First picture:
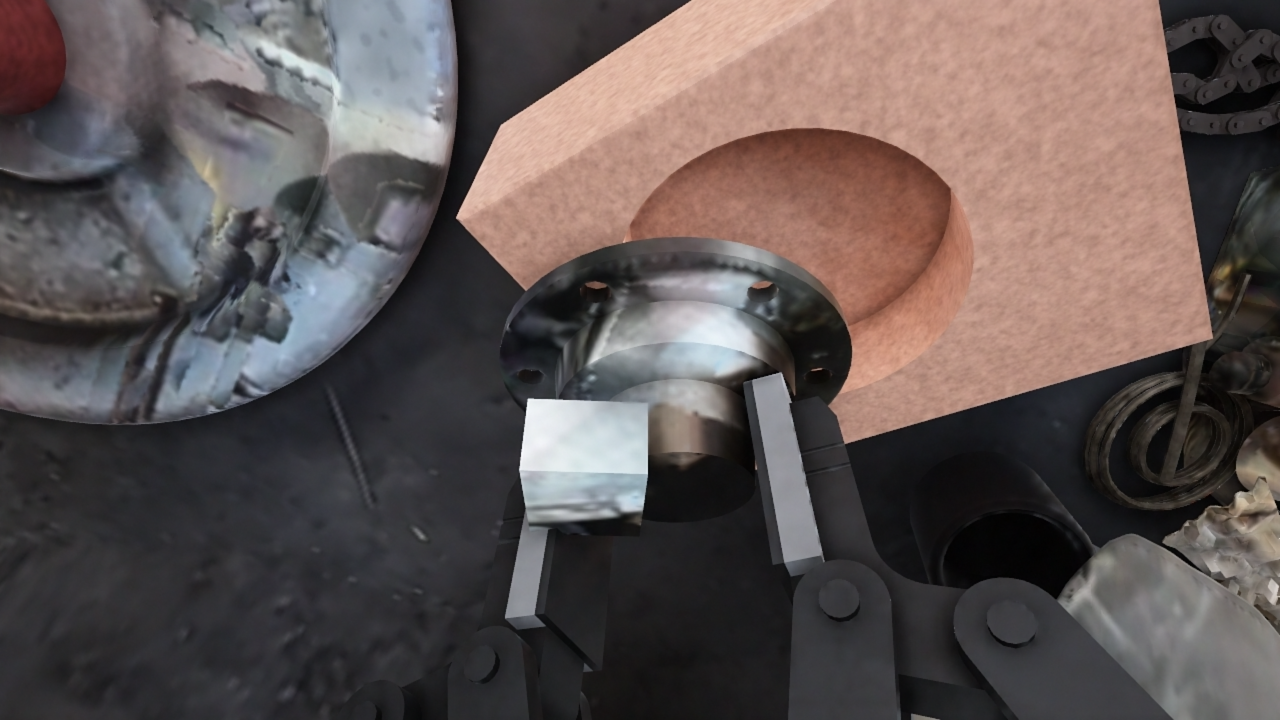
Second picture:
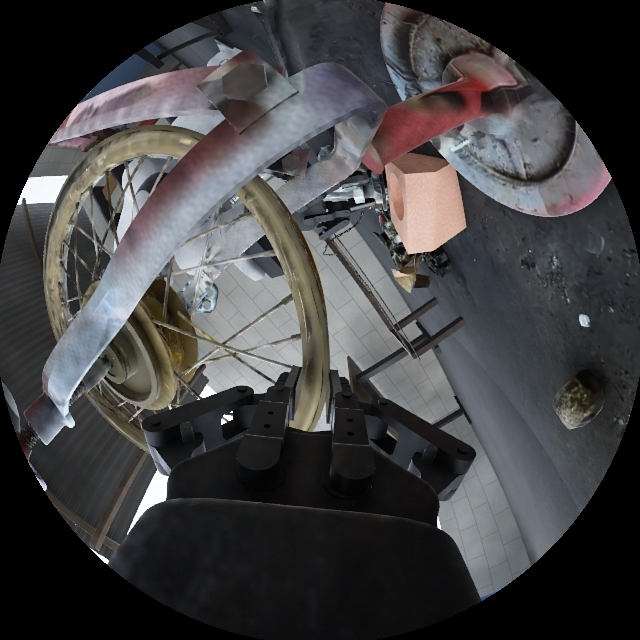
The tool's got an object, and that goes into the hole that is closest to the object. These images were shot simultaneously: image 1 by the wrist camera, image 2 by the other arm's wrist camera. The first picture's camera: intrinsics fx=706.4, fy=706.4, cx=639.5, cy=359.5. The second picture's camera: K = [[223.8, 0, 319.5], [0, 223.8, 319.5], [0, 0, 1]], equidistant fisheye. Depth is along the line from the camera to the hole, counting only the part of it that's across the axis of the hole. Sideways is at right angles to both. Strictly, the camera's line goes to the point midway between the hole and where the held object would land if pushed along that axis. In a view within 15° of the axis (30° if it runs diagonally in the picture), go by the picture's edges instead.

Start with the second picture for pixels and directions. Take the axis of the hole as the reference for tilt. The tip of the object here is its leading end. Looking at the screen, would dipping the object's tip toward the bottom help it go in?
No
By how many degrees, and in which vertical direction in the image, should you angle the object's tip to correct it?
3° up
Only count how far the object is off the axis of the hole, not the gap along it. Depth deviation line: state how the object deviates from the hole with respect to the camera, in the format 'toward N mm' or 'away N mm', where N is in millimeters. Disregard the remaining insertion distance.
toward 16.6 mm
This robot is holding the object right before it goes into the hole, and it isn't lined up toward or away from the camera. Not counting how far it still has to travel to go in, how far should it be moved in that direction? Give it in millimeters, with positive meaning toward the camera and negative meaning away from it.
-16.6 mm
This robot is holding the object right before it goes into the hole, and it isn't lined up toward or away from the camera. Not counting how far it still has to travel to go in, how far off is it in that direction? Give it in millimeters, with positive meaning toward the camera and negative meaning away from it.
+16.6 mm
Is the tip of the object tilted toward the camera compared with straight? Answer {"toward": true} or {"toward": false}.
{"toward": true}
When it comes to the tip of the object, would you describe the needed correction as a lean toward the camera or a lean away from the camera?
Away
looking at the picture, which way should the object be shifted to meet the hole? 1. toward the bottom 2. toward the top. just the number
1
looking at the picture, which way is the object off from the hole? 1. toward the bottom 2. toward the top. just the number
2
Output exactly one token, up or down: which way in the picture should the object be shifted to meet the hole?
down
